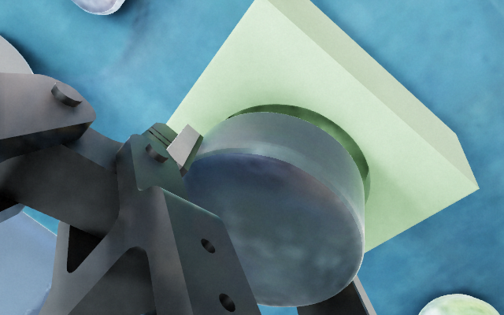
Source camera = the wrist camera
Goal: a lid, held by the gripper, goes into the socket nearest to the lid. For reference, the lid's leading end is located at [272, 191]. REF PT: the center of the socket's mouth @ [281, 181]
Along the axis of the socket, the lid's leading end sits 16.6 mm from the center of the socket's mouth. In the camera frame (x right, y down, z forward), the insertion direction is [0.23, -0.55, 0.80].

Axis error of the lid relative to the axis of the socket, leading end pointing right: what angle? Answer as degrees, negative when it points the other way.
+1

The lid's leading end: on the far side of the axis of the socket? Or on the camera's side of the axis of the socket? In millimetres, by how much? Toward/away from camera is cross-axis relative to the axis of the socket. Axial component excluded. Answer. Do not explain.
8.1 mm to the camera's side

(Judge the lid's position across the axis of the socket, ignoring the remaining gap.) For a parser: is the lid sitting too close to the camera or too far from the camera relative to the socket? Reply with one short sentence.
It is too close to the camera.

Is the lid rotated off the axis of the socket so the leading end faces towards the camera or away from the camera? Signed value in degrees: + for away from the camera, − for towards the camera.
0

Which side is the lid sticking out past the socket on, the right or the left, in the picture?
left

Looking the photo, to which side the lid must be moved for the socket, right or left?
Right

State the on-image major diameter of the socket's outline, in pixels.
171

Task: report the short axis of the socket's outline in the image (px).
134

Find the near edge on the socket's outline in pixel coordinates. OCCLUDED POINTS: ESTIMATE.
[303, 107]

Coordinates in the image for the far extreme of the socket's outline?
[265, 237]

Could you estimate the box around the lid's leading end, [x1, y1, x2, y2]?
[190, 112, 363, 253]

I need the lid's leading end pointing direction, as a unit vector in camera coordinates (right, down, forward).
[0.26, -0.54, 0.80]

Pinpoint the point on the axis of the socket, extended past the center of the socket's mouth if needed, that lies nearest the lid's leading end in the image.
[274, 209]

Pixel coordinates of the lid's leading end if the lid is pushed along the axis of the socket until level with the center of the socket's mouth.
[280, 164]
